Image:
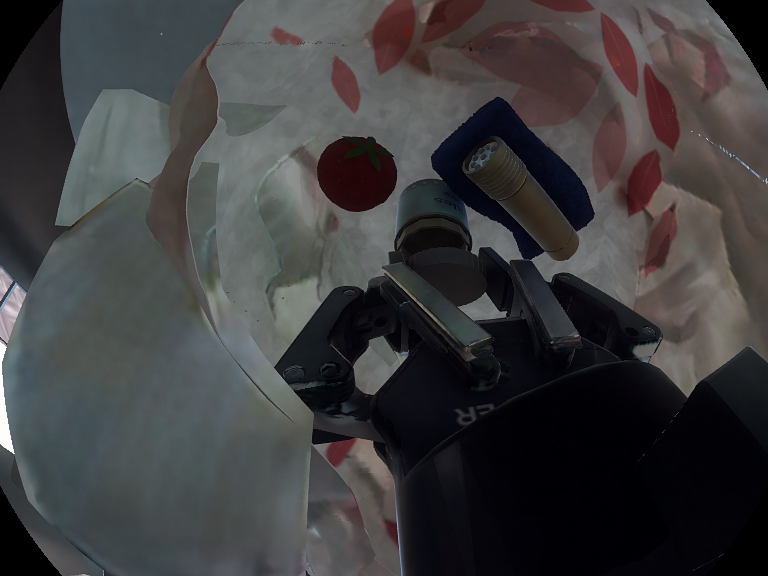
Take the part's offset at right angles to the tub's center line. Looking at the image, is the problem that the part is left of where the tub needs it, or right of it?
It's right of it.
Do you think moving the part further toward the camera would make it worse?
No
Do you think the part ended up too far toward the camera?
No
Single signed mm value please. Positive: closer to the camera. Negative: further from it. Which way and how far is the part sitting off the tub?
-6
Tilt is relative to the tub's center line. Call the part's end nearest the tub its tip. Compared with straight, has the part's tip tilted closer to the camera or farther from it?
Closer to the camera.
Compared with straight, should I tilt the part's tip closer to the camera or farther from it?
Farther from the camera.
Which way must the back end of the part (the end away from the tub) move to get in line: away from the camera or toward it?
Toward it
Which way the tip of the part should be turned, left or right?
It should be turned to the left.
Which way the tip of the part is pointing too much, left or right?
It points too much to the right.
